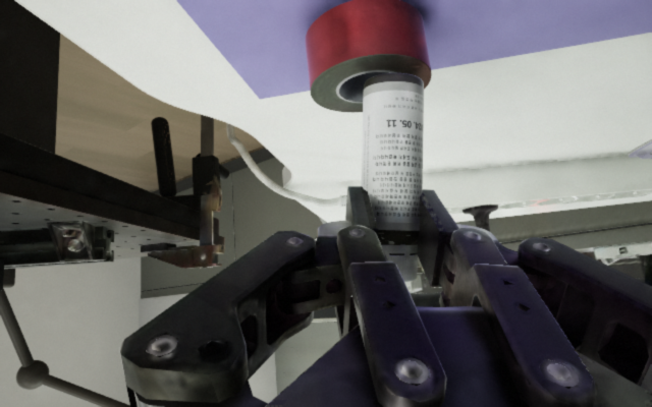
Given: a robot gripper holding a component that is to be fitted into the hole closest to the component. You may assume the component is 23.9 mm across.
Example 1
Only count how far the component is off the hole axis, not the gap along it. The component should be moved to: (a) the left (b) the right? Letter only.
a
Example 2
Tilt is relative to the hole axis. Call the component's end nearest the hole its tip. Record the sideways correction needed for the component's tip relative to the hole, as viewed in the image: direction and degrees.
Left, 8°
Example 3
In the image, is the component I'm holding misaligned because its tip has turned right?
Yes
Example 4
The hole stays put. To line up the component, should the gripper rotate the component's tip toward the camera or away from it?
Rotate the tip 8° away from the camera.
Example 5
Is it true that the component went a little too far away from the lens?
No
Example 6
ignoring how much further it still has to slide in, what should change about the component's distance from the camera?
make it farther
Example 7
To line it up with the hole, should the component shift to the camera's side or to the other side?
the other side
